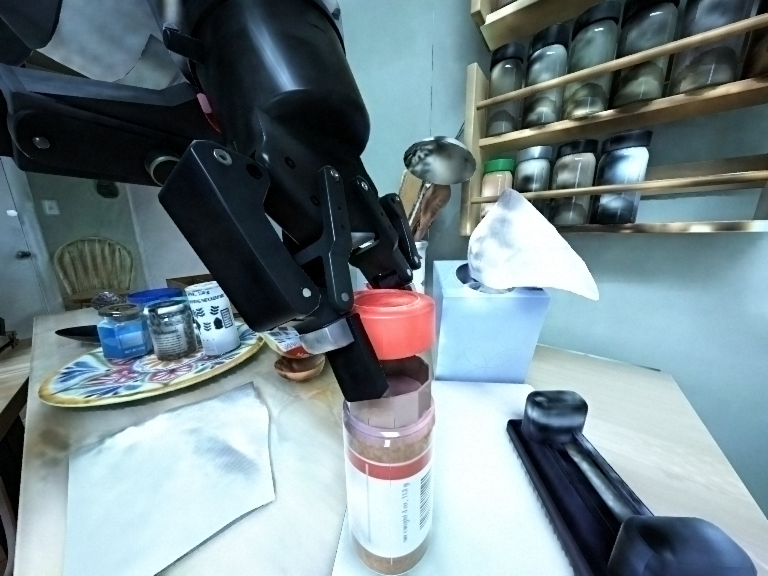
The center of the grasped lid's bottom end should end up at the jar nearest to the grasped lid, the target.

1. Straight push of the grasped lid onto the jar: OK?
Not yet. Move the grasped lid 2.3 mm right. Then push it straight on.
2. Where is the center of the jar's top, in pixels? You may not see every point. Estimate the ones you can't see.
[388, 370]
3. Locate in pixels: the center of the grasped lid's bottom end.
[383, 334]
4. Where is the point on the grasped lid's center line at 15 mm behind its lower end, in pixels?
[383, 308]
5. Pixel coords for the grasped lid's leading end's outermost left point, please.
[332, 335]
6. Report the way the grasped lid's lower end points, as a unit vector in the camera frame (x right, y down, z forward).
[0.01, 0.98, 0.22]
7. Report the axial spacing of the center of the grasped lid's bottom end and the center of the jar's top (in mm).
20.8
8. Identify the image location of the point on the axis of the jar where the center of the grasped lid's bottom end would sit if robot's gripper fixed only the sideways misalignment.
[387, 335]
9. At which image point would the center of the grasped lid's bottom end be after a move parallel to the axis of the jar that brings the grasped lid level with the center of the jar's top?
[384, 369]
